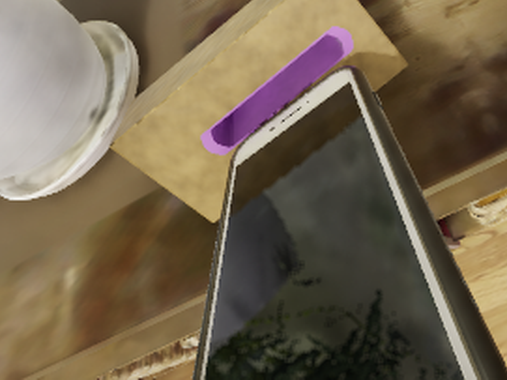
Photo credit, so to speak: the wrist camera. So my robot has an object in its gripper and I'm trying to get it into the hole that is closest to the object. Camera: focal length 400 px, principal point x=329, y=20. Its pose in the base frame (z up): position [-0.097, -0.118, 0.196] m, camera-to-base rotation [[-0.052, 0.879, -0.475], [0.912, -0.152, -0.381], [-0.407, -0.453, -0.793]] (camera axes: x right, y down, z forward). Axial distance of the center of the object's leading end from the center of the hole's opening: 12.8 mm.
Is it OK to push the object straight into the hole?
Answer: No. Swing the object's tail end 4° to the right, pivoting on its leading end. Shift the object 7 mm to the left and 3 mm nearer to the camera. Then guide it straight in.
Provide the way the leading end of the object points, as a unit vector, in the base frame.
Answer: [-0.71, -0.43, -0.56]
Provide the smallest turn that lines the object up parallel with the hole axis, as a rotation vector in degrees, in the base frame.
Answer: [-3, 2, 3]
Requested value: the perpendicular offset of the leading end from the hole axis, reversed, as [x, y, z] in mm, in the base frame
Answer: [0.1, -5.4, 5.1]
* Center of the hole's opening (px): x=277, y=92
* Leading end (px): x=295, y=107
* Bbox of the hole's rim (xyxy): [211, 35, 343, 146]
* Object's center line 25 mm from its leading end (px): x=298, y=139
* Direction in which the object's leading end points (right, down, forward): [-0.12, -0.30, 0.94]
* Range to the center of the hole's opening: 19.8 cm
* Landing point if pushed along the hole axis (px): x=292, y=94
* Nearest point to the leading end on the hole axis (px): x=280, y=105
